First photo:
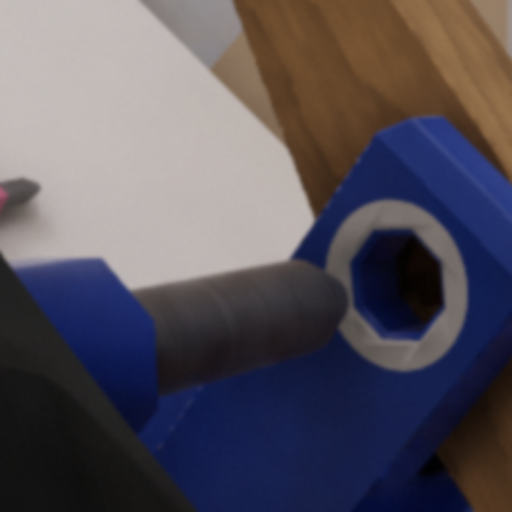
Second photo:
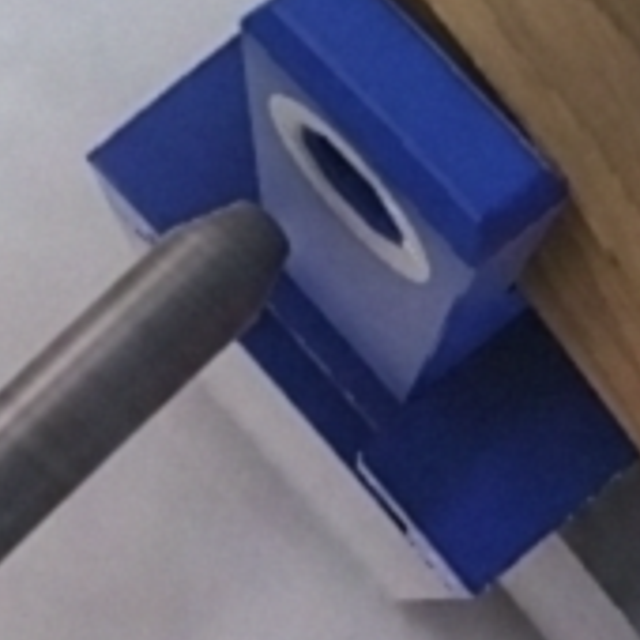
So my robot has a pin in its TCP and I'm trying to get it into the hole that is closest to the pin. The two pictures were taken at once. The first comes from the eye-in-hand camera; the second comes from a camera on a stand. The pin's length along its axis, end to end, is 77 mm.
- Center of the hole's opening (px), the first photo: [394, 285]
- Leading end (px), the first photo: [327, 299]
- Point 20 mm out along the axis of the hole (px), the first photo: [247, 320]
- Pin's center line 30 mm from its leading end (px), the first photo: [114, 350]
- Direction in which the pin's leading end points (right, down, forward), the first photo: [0.54, -0.03, 0.84]
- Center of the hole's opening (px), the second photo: [349, 188]
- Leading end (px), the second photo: [268, 224]
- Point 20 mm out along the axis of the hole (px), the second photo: [105, 390]
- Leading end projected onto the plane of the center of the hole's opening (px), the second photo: [326, 177]
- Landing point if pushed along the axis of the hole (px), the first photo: [361, 291]

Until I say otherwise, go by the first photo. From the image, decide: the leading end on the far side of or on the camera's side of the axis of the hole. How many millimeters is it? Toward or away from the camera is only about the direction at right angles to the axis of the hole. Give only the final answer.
Far side, 3.8 mm

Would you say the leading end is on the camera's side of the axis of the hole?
No

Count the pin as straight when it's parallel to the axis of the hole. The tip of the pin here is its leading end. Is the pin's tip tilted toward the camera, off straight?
No.

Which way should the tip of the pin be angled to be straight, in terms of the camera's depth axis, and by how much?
Toward the camera, 7.6°
